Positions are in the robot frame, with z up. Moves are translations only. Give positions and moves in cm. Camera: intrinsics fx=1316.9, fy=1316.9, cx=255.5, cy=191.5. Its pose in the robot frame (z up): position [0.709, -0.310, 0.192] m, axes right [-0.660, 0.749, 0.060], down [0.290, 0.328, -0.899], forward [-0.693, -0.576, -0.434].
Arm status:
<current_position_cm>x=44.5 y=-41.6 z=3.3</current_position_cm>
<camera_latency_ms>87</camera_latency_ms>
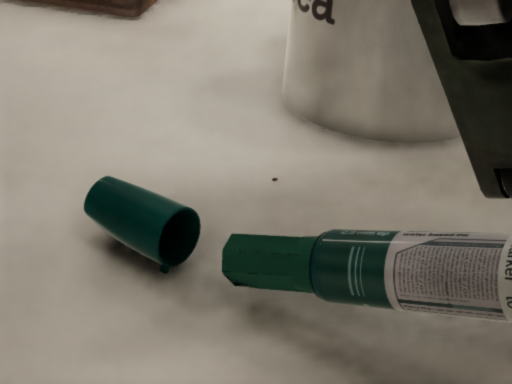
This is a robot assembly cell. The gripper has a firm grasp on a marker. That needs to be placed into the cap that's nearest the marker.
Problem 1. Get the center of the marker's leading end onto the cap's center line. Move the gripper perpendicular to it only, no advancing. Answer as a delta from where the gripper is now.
x=0.3 y=0.0 z=0.0

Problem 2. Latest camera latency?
87 ms
